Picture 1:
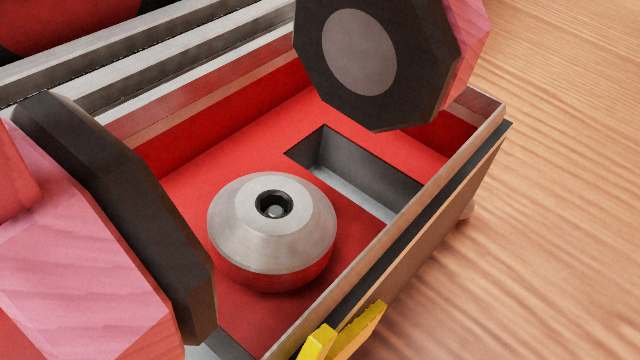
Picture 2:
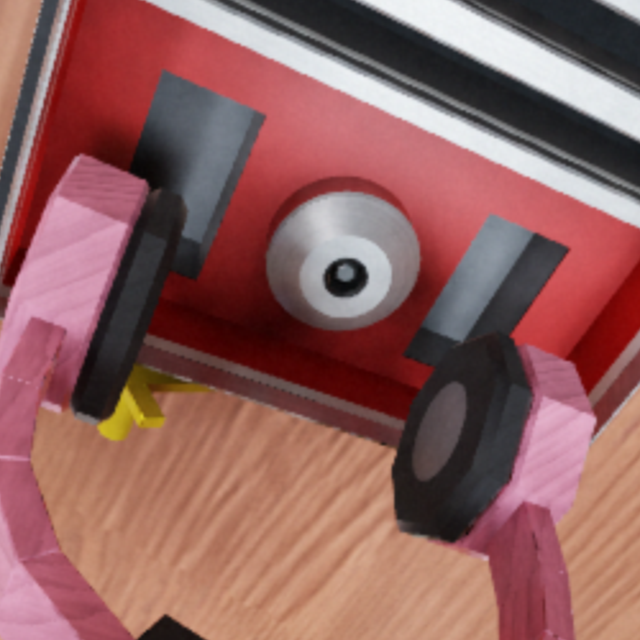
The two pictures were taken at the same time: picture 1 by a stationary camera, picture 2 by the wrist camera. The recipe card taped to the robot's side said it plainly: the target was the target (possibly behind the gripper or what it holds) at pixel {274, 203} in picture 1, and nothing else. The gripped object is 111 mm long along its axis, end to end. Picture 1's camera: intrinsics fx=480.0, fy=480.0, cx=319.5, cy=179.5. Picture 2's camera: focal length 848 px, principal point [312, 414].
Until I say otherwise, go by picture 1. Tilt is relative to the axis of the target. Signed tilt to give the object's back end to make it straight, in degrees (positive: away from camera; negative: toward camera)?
+4°

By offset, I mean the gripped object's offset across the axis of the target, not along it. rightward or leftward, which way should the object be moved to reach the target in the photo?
rightward

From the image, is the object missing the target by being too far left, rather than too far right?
Yes

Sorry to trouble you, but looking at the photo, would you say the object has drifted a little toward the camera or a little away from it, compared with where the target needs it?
toward

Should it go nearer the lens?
No

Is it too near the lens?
Yes
